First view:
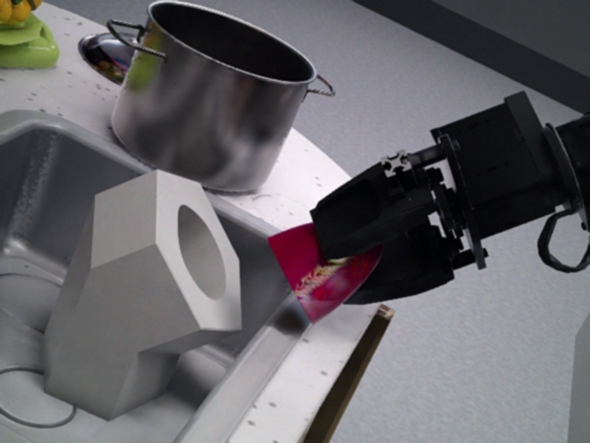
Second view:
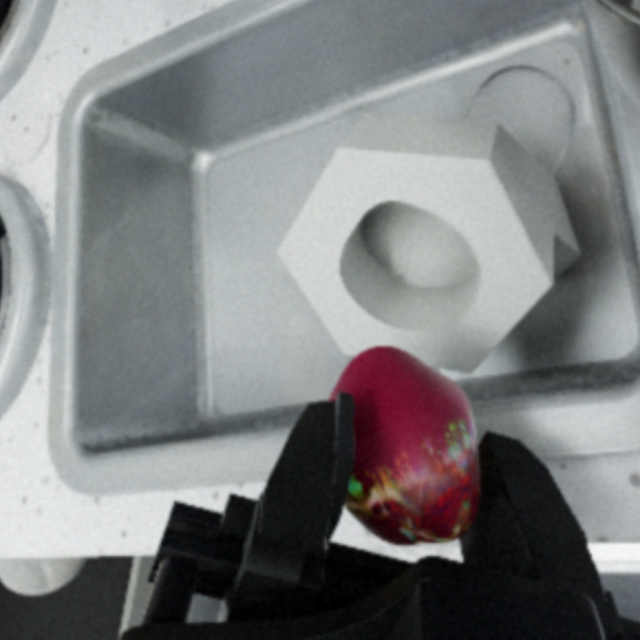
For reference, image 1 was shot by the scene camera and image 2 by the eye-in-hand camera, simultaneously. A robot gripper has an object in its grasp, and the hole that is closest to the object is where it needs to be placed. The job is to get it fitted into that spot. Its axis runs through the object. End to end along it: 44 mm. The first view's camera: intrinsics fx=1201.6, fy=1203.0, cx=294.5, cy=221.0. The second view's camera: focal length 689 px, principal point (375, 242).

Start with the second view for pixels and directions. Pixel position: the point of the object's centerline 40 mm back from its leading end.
(409, 514)
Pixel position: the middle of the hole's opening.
(408, 268)
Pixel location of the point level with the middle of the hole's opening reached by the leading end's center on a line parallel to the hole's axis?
(418, 339)
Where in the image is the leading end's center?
(396, 415)
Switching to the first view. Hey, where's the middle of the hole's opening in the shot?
(201, 252)
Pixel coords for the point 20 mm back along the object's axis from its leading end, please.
(330, 260)
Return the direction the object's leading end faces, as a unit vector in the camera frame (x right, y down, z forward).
[-0.88, 0.47, 0.00]
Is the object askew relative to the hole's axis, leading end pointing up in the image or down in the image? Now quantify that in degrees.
down, 8°
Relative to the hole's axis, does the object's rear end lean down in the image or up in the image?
up
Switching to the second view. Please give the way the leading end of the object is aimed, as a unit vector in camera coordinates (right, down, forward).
[-0.04, -0.31, 0.95]
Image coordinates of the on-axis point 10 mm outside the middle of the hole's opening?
(402, 286)
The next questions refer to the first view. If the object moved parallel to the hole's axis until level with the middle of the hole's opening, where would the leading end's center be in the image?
(220, 307)
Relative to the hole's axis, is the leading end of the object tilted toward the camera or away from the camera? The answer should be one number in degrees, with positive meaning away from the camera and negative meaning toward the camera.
-17
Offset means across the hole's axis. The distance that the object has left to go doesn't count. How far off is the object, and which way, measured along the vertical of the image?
26.0 mm toward the bottom
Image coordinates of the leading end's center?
(290, 281)
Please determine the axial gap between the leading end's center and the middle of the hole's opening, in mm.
34.8 mm
